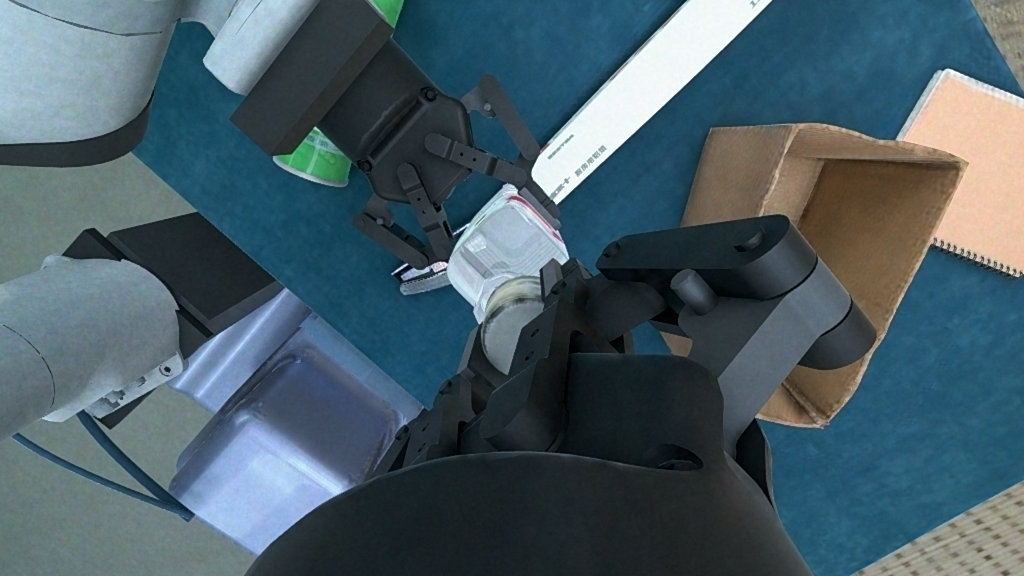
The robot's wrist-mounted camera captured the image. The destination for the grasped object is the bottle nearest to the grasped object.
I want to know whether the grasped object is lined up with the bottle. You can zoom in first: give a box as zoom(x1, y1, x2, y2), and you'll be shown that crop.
zoom(420, 240, 590, 410)
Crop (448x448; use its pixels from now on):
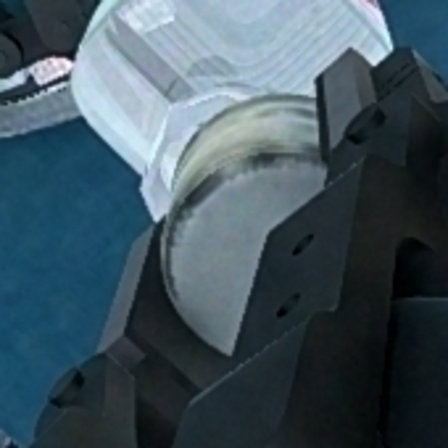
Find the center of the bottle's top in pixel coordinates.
[218, 190]
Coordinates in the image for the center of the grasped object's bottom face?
[283, 200]
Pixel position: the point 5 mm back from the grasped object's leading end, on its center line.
[282, 213]
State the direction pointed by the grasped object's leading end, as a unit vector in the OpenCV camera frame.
[0.03, -0.33, 0.94]
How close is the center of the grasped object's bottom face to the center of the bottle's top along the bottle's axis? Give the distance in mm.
28.7 mm
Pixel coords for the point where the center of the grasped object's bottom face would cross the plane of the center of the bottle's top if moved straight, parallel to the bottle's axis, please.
[281, 134]
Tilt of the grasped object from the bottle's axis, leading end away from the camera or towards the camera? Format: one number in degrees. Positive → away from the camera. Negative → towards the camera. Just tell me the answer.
-1
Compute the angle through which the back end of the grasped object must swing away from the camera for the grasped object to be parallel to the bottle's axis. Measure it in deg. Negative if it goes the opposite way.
-1
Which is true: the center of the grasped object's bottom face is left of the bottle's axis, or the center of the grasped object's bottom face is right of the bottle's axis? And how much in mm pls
right, 10.1 mm
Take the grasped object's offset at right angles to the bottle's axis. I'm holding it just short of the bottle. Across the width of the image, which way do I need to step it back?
To the left.
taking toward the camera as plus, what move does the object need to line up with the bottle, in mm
-10.5 mm
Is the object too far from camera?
No
